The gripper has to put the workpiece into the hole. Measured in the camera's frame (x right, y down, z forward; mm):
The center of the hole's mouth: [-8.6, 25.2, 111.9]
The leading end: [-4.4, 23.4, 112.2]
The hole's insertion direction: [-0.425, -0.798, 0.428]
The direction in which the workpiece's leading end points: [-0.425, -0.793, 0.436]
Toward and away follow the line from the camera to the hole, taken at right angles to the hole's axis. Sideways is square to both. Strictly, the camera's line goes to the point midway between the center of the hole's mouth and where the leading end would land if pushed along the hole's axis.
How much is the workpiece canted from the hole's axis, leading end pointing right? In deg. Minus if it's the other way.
0

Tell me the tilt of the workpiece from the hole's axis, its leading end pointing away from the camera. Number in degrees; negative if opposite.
1

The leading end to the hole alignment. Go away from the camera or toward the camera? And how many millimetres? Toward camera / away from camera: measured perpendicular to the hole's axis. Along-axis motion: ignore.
0 mm

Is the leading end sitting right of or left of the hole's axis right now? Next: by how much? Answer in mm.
right, 4 mm
